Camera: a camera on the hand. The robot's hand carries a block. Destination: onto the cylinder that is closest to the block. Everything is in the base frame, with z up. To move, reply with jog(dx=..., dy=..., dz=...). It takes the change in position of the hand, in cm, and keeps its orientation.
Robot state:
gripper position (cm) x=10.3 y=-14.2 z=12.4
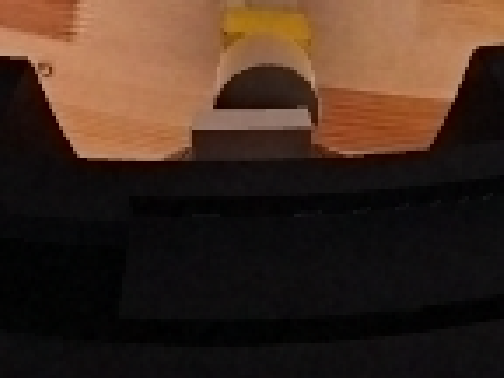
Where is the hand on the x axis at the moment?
10.3 cm
